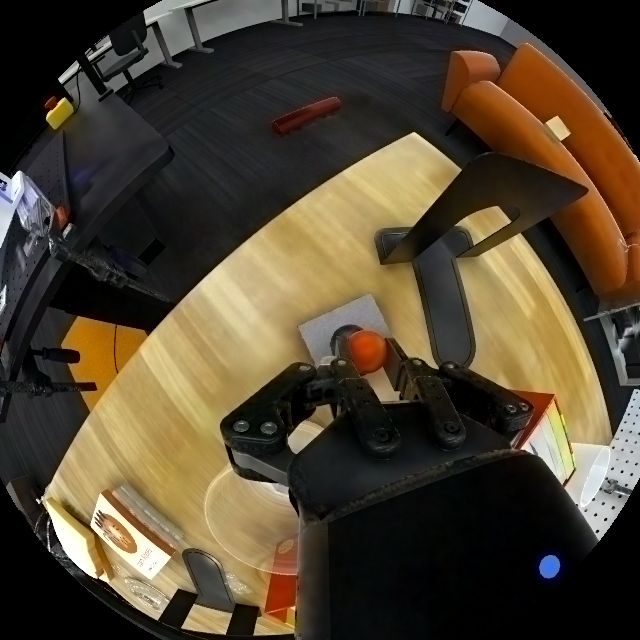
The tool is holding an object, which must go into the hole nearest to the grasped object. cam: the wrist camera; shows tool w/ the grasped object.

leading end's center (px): x=363, y=351
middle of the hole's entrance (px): x=350, y=344
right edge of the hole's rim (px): x=370, y=344
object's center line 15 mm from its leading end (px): x=369, y=353
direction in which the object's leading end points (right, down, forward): [-0.05, 0.03, 1.00]

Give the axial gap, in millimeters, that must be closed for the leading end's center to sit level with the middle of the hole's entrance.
Hard to tell when looking along the axis: about 10 to 29 mm. A side view would settle it.
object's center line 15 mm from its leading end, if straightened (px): x=368, y=350
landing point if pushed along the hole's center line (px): x=360, y=351

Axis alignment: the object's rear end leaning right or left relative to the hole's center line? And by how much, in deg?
right, 0.8°

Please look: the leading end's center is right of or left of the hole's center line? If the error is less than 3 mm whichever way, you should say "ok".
right

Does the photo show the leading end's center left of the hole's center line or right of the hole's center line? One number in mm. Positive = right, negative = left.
7

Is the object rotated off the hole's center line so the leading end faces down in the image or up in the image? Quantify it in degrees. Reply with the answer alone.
up, 6.5°

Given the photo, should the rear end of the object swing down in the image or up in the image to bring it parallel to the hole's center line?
up

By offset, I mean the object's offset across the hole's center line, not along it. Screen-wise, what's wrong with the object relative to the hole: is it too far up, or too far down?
It's too far down on the screen.
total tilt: 6.5°
